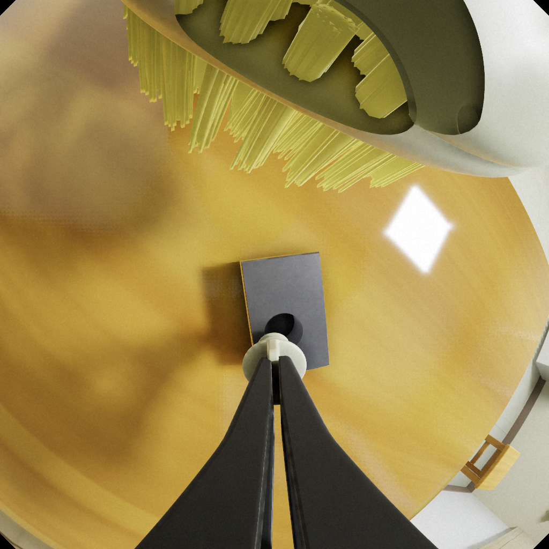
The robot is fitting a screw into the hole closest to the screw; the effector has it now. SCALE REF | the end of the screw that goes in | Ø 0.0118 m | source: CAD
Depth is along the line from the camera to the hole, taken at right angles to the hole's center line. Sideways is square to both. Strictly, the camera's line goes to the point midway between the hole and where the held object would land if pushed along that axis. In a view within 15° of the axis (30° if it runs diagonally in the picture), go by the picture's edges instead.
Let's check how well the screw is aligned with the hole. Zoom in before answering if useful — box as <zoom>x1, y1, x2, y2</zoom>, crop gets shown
<zoom>220, 290, 340, 410</zoom>
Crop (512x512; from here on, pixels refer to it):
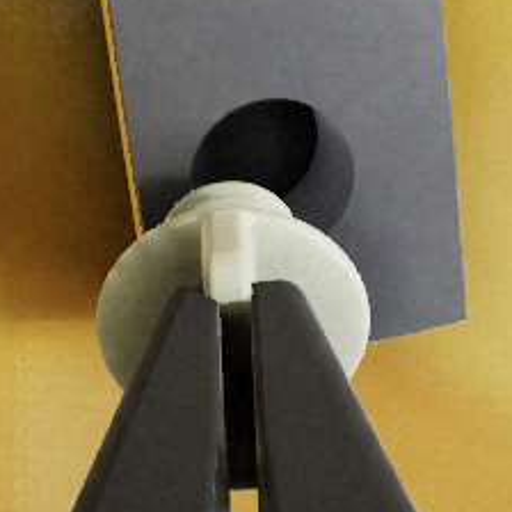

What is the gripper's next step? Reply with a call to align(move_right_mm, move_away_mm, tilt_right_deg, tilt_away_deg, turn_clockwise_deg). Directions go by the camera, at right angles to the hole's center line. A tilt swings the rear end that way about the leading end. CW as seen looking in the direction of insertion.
align(5.6, -1.4, 11, -4, 0)

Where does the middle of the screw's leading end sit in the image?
(230, 233)

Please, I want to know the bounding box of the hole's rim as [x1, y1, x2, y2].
[190, 98, 353, 258]

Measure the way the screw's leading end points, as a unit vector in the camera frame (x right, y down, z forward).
[-0.03, -0.22, 0.97]

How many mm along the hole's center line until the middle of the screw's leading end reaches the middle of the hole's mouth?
2.8 mm

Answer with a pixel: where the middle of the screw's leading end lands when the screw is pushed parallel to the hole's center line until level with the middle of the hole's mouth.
(225, 223)
